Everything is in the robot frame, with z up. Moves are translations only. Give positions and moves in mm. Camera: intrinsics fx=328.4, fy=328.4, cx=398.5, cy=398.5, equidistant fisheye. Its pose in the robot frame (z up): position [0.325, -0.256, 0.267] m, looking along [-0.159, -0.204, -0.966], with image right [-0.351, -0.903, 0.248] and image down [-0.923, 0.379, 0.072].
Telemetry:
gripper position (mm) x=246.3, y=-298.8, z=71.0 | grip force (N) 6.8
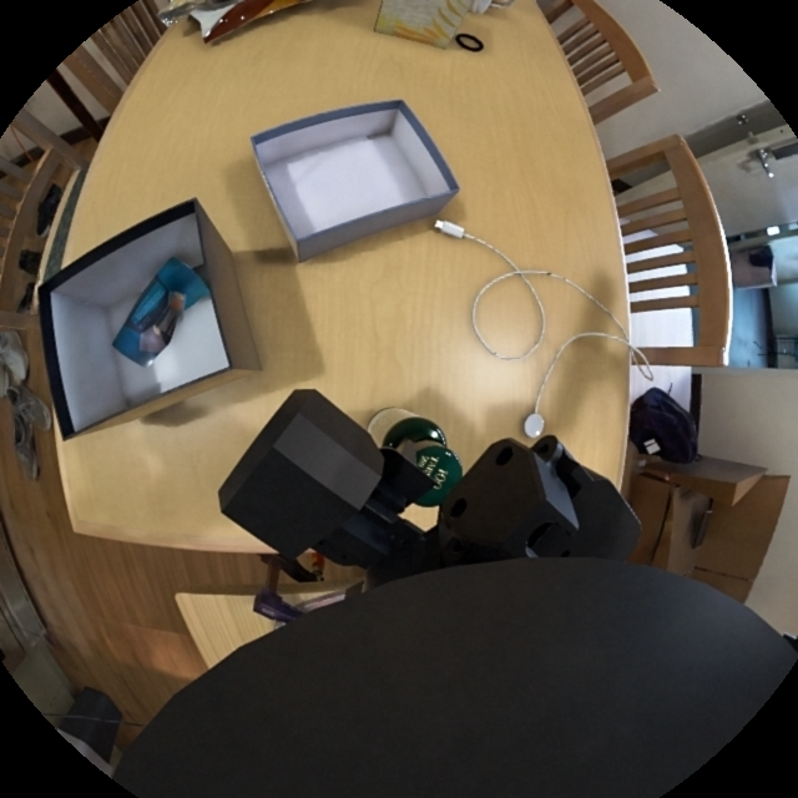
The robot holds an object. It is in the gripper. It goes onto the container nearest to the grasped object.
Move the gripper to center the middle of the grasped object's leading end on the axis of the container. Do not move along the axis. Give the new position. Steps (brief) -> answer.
Now at x=246.3, y=-298.8, z=71.0
Move by x=4.4, y=-4.7, z=0.0
x: 246.3 + 4.4 = 250.7
y: -298.8 - 4.7 = -303.5
z: 71.0 + 0.0 = 71.0
Answer: x=250.7, y=-303.5, z=71.0
